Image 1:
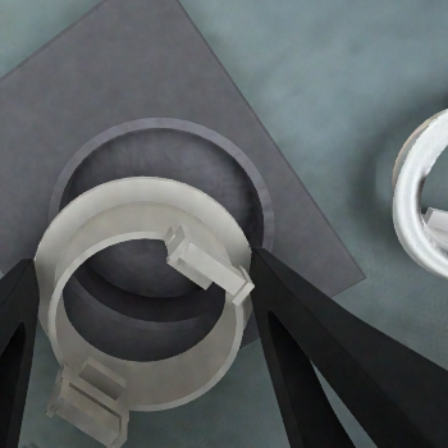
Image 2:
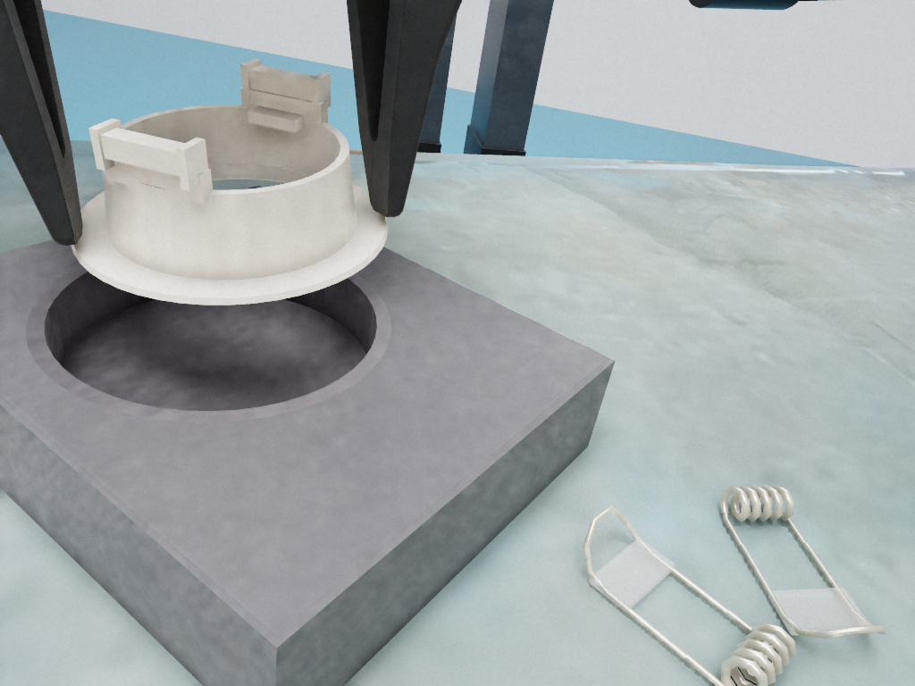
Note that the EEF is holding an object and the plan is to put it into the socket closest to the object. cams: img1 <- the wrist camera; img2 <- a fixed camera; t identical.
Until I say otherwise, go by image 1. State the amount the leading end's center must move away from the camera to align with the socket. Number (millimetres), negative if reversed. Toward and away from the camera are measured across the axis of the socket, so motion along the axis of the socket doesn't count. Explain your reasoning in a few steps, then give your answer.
Image 1: leading end at (143, 283), socket at (158, 229)
Image 2: leading end at (237, 227), socket at (220, 313)
Let g be the gap along the axis, d the offset away from image 1's camera, and s the offset to the right in image 1
s ≈ -3.6 mm
In image 1 it looks 14.8 mm out along the axis: 0.41 g + 0.91 d + 0.03 s = 14.8
In image 2 it looks 17.6 mm out along the axis: 0.85 g + 0.52 d = 17.6
Solving: g = 14.7 mm, d = 9.7 mm
So: -9.7

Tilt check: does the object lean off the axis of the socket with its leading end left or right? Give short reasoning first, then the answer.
Leading end at (143, 283)
20 mm back along its center line: (146, 330)
If it were straight, that would be at (139, 331)
The difference has a component of 6.3 px right
At about 4.37 px/mm, that's 6.3 / 4.37 = 1.4 mm
Its back end leans asin(1.4 / 20) = 4° that way, so its leading end points left
So: Left

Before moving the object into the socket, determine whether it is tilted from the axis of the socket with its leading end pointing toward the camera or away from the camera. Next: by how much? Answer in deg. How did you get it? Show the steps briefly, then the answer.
If it were straight, the object would be seen about 31° from end-on
It's seen about 30° from end-on
Its back end leans 31 - 30 = 1° toward the camera, so its leading end points away from the camera
So: 1° away
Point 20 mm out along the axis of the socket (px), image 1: (158, 261)
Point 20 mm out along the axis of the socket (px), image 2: (218, 223)
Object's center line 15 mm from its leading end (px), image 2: (230, 158)
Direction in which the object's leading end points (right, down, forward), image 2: [-0.09, 0.81, 0.58]
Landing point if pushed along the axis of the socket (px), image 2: (237, 289)
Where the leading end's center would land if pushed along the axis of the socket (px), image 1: (145, 257)
